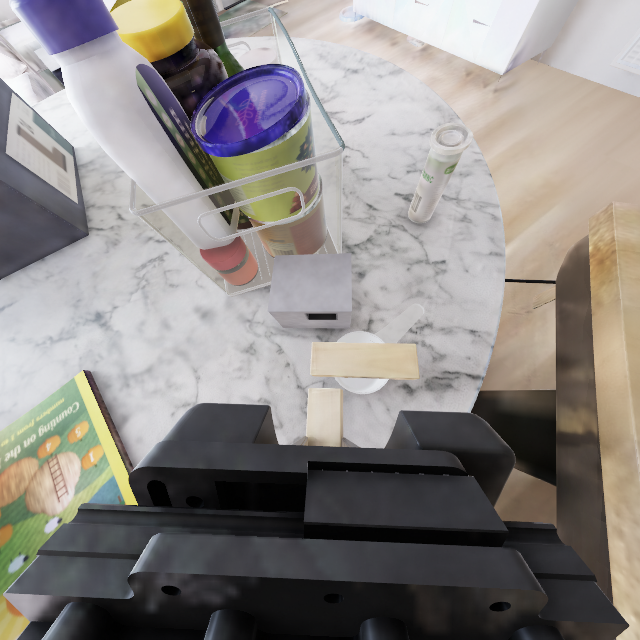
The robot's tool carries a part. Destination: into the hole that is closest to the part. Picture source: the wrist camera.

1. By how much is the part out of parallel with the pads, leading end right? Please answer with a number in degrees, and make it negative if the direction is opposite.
0
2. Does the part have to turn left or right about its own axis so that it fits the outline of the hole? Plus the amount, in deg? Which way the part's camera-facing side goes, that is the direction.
Right, 6°
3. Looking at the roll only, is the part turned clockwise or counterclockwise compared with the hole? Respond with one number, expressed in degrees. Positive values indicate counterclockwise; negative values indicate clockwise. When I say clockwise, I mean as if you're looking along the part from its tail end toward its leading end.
6
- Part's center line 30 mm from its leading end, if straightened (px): (324, 433)
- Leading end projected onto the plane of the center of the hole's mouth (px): (328, 311)
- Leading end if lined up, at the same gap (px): (318, 388)
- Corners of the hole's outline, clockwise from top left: (305, 313), (335, 313), (336, 319), (308, 319)
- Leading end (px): (326, 388)
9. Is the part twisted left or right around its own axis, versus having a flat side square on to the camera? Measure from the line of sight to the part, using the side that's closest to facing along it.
Left
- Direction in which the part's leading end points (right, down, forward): [0.03, -0.93, 0.35]
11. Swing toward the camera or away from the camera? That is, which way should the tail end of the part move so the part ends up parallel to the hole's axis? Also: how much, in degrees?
Away, 1°
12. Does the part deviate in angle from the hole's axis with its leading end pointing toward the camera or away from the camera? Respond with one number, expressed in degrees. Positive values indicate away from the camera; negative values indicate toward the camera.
1
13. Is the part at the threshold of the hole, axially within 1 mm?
No
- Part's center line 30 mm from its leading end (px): (325, 433)
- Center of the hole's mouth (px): (321, 316)
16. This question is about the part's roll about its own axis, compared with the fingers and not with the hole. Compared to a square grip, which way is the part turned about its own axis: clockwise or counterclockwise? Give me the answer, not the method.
Counterclockwise
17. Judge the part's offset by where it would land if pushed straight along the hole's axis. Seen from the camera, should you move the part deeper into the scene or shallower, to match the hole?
Deeper
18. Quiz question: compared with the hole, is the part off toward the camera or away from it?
Toward it
